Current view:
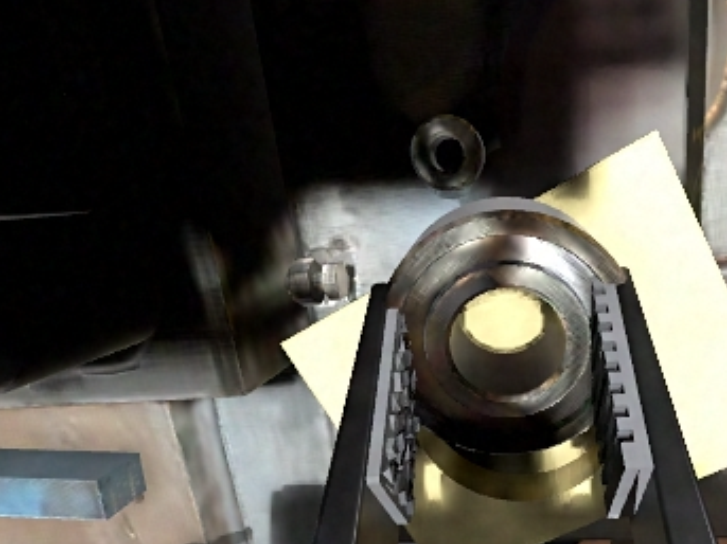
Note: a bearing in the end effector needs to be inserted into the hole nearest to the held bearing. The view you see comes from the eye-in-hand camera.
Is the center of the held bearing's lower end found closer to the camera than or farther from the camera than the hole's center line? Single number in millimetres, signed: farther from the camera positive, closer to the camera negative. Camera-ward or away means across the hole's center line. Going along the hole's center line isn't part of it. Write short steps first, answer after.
Leading end at (505, 309), hole at (515, 406)
Gap along the axis ≈ 3.3 mm
Pushed straight in, it lands at (505, 306)
Its miss has a component of 97.1 px closer to the camera
Scale that way ≈ 3.93 px/mm
Offset = 97.1 / 3.93 = 24.7 mm
Answer: -24.7

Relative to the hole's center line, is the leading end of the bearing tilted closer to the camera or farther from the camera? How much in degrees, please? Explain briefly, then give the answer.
Leading end at (505, 309)
20 mm back along its center line: (507, 342)
If it were straight, that would be at (499, 332)
The difference has a component of 8.5 px farther from the camera
At about 5.02 px/mm, that's 8.5 / 5.02 = 1.7 mm
Its tail end leans asin(1.7 / 20) = 5° that way, so its leading end points closer to the camera
Answer: 5° closer

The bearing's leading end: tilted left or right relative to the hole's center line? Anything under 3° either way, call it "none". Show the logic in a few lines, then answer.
Leading end at (505, 309)
20 mm back along its center line: (507, 342)
If it were straight, that would be at (499, 332)
The difference has a component of 10.0 px right
At about 5.23 px/mm, that's 10.0 / 5.23 = 1.9 mm
Its tail end leans asin(1.9 / 20) = 5° that way, so its leading end points left
Answer: Left

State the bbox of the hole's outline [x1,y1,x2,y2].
[408, 299, 626, 500]

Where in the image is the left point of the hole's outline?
(408, 389)
